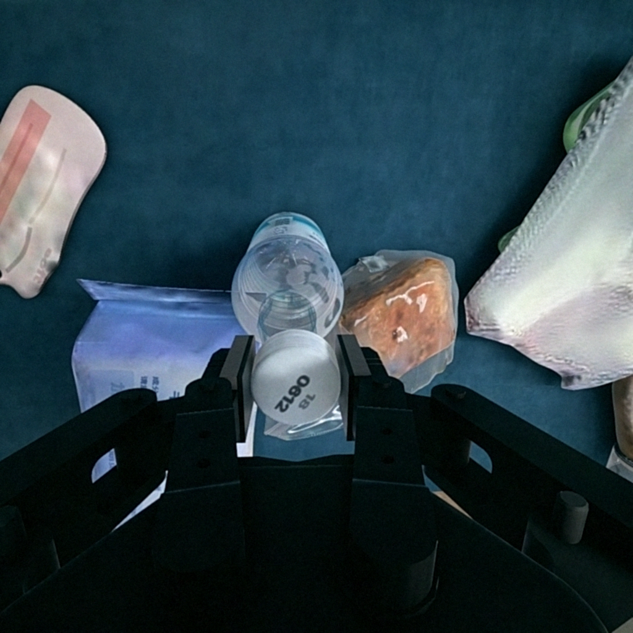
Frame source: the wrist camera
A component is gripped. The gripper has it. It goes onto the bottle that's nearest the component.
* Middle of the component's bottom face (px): (295, 366)
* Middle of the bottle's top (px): (287, 330)
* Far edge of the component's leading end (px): (295, 401)
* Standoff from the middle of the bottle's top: 23 mm
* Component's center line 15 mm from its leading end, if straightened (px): (296, 387)
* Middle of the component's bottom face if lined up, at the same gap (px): (286, 356)
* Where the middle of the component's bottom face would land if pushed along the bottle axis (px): (295, 339)
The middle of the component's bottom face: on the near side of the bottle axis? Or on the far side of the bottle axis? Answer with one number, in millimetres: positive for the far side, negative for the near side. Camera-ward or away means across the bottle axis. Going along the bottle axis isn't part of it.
+4
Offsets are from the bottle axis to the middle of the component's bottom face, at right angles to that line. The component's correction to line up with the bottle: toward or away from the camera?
Toward
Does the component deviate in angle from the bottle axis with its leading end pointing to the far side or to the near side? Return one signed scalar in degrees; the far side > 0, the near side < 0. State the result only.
+0.7
